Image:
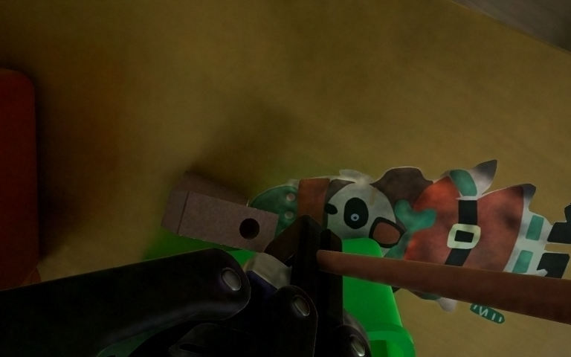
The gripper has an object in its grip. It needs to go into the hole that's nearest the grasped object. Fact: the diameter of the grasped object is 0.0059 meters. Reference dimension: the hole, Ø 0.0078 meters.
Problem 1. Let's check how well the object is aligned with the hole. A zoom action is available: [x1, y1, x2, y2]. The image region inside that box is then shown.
[190, 170, 310, 290]
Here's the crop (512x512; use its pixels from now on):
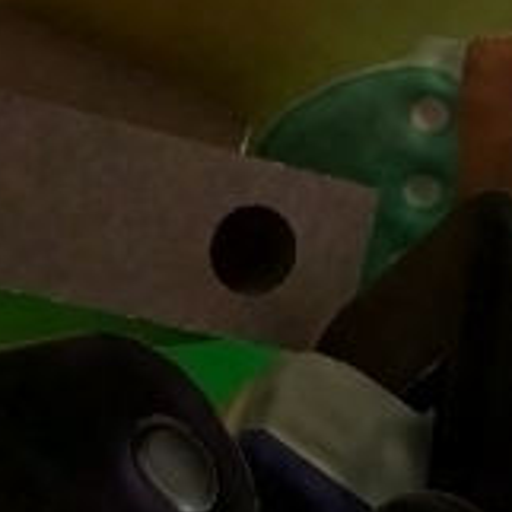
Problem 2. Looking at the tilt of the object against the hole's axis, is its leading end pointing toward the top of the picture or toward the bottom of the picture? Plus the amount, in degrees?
Hard to tell from this view: somewhere between 3° up and 31° down. A closer look or another angle would help.
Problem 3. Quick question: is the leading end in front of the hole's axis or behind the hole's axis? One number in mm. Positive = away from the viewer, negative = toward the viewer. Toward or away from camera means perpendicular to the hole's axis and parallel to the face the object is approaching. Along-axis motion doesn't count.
+9.0
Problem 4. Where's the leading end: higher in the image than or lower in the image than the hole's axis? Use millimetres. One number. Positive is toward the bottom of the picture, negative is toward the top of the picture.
+6.0
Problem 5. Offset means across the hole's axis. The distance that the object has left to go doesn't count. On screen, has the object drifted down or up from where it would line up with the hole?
Down
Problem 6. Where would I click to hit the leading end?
[336, 347]
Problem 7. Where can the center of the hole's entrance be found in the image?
[253, 250]
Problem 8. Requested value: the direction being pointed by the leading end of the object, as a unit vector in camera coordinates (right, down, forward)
[-0.40, 0.09, 0.91]
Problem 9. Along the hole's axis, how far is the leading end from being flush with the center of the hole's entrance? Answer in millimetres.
2.5 mm
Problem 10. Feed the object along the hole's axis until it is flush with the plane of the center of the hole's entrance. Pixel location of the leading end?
[326, 343]
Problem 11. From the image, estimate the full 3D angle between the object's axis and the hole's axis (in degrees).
4°
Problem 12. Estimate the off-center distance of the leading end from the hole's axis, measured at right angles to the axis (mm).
10.8 mm
